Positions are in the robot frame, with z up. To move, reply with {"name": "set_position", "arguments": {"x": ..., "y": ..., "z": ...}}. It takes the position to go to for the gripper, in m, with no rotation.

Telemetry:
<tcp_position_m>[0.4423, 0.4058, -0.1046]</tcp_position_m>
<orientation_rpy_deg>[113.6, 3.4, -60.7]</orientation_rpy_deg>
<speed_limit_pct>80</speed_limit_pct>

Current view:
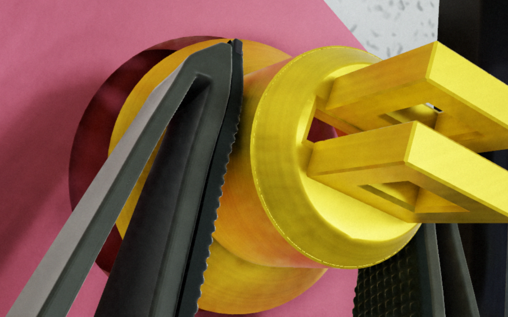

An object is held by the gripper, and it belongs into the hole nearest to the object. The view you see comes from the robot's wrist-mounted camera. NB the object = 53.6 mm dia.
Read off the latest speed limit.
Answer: 80%
